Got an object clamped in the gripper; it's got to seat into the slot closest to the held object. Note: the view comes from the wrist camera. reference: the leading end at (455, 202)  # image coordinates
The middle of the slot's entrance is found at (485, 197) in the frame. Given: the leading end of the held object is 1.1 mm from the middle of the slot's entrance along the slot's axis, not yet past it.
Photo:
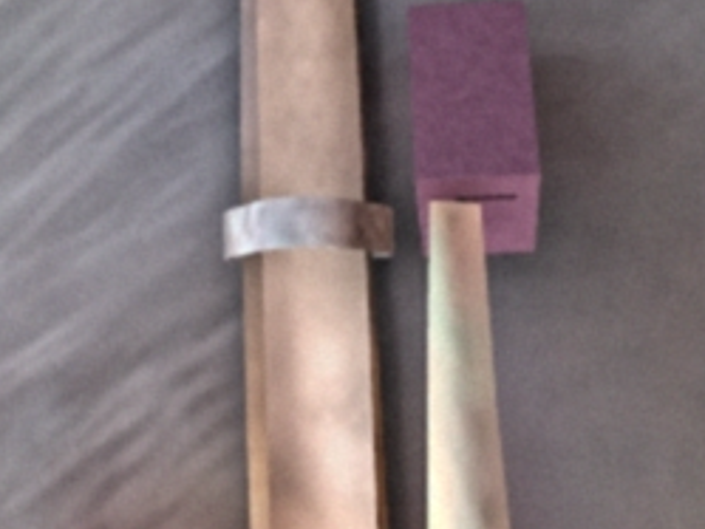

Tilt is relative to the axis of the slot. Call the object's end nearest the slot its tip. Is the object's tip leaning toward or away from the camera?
It's leaning away from the camera.

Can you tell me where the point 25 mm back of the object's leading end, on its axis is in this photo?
(459, 289)

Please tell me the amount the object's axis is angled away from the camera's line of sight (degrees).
52

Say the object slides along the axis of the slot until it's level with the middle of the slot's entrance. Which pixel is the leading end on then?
(454, 198)
